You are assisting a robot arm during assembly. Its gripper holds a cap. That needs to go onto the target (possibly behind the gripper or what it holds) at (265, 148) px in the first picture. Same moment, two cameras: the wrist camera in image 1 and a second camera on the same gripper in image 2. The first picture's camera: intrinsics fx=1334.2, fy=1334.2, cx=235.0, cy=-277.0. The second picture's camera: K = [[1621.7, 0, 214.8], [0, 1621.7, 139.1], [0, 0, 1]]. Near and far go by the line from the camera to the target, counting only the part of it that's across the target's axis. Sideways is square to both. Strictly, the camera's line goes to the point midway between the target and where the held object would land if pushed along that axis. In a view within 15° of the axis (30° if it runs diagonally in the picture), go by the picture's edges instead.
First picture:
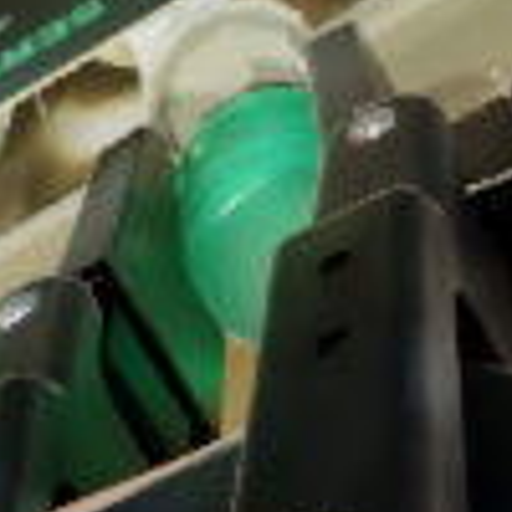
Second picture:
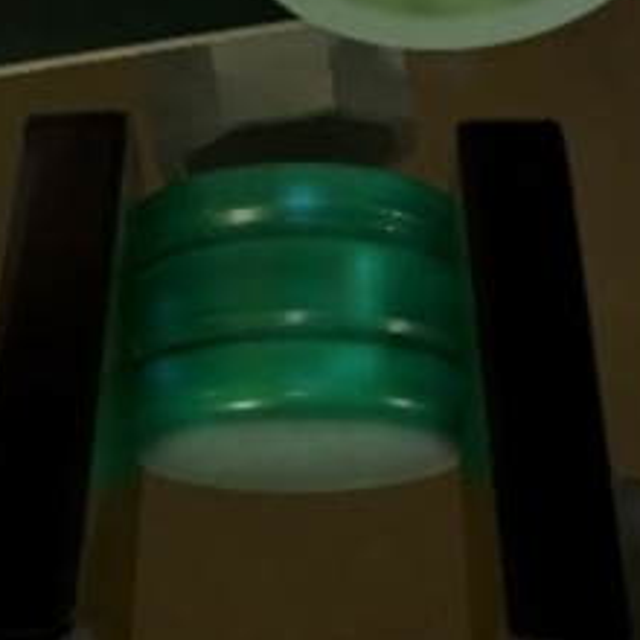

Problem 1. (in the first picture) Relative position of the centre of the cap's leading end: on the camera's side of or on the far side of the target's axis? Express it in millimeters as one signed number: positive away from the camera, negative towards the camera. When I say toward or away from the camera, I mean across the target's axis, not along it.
0
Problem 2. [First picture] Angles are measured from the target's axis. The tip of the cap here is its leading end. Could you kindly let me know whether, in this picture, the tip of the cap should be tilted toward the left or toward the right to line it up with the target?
The tip should be tilted toward the left.
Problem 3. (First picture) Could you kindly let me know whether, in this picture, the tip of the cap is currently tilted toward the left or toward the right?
The tip is tilted toward the right.
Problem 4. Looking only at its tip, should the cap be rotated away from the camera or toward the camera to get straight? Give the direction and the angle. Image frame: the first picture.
Toward the camera, 4°
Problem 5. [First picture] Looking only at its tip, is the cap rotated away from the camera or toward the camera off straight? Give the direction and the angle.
Away from the camera, 4°
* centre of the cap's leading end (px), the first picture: (277, 175)
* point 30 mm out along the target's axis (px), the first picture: (345, 308)
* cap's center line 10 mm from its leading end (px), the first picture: (287, 226)
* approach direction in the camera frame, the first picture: [-0.26, -0.28, 0.92]
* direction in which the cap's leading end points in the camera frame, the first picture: [-0.09, -0.28, 0.96]
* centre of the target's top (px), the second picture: (288, 159)
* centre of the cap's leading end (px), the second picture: (295, 226)
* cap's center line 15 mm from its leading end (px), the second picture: (294, 427)
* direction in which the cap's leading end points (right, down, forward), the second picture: [0.02, -0.91, 0.41]
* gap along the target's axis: 5 mm
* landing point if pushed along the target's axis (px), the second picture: (284, 161)
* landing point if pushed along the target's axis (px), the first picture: (265, 151)
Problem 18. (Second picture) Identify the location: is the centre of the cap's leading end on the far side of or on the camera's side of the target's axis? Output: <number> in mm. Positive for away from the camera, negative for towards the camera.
0
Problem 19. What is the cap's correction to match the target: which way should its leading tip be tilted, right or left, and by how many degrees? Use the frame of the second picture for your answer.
Left, 9 degrees
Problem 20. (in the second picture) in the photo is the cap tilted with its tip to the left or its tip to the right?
right
